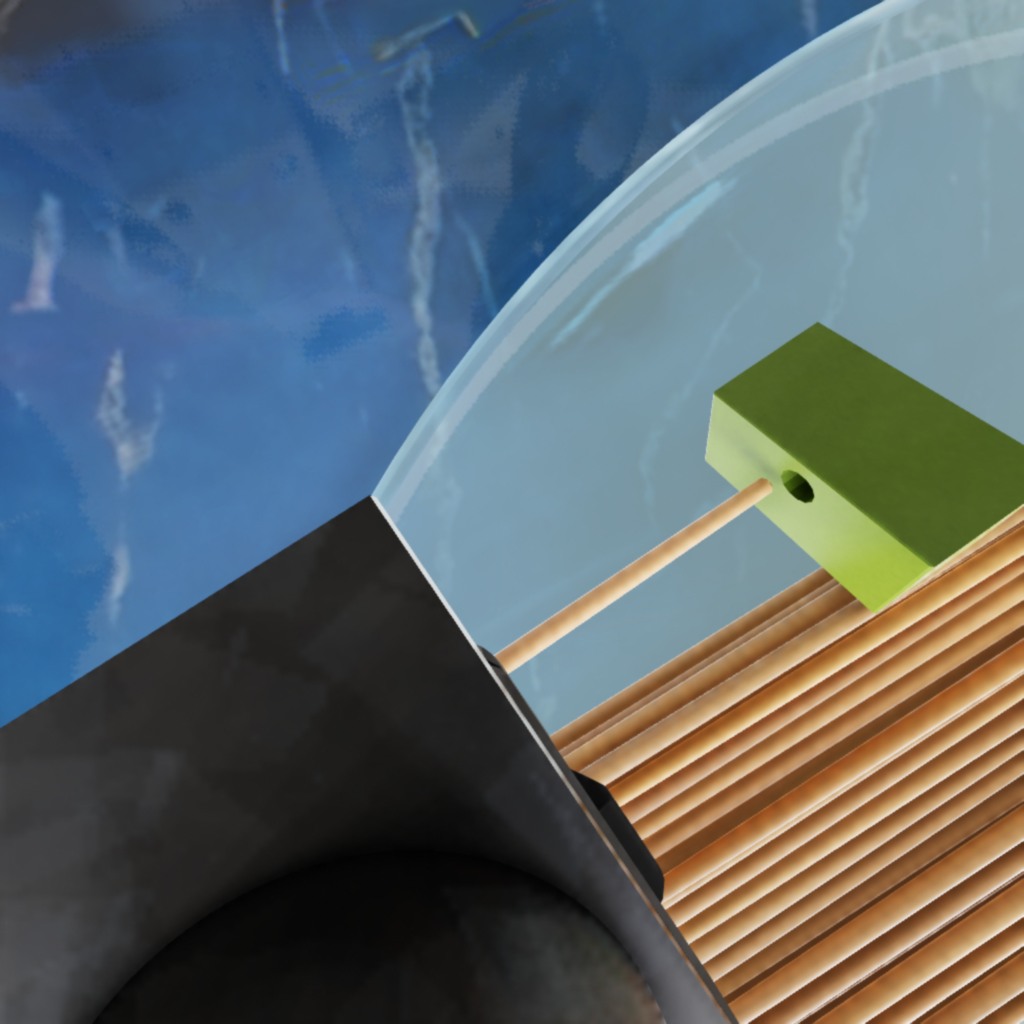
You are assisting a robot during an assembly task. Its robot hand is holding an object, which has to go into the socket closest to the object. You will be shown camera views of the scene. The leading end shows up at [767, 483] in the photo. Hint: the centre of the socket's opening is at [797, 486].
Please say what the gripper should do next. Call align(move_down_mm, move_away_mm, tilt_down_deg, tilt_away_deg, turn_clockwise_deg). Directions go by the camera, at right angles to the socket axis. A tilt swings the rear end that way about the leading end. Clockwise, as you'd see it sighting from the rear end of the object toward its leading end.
align(5.3, -5.1, 0, 0, 0)
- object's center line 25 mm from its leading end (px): [698, 530]
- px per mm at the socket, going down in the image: 3.7
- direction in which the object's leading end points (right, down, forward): [0.83, -0.55, 0.05]
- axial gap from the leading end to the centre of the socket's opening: 3.5 mm
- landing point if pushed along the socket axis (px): [777, 477]
